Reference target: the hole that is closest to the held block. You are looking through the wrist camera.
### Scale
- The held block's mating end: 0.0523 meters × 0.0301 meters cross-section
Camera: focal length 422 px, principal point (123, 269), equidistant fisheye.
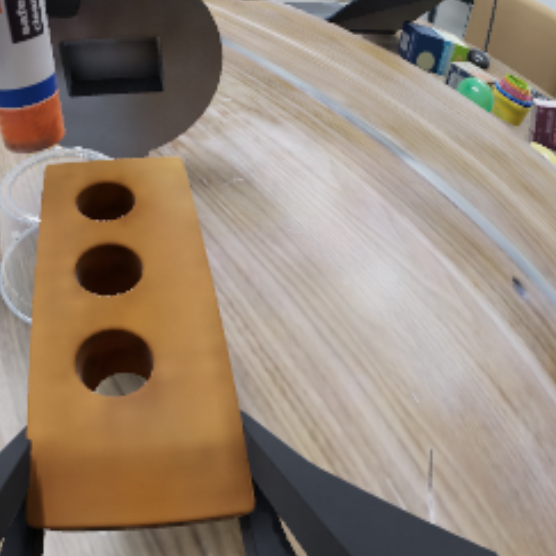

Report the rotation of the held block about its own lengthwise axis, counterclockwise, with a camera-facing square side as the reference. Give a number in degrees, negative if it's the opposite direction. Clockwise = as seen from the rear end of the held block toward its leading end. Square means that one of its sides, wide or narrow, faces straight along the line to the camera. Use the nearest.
-0.7

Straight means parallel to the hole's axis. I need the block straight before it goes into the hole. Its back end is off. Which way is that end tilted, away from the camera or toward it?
Away from the camera.

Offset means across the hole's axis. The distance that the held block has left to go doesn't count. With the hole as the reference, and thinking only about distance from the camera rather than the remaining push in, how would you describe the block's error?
Further from the camera than the target

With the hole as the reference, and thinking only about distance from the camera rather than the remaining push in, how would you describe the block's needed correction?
Closer to the camera

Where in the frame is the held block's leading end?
(117, 188)

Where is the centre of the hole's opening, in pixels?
(112, 66)

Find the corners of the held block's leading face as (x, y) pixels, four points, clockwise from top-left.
(44, 162), (187, 154), (181, 211), (56, 219)

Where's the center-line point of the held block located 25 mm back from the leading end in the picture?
(121, 236)

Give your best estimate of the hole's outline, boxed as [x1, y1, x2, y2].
[58, 36, 163, 97]

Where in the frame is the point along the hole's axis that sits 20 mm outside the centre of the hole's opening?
(113, 80)

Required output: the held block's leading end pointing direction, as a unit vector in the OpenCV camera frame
[-0.05, -0.80, 0.60]

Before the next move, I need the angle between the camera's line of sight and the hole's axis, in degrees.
21.1°

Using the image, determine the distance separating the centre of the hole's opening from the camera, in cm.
24.0 cm

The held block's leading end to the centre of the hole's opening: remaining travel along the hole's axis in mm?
Hard to tell at this size: roughly 89 to 114 mm. A closer look would help.

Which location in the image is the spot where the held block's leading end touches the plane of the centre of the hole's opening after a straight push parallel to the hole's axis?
(113, 88)
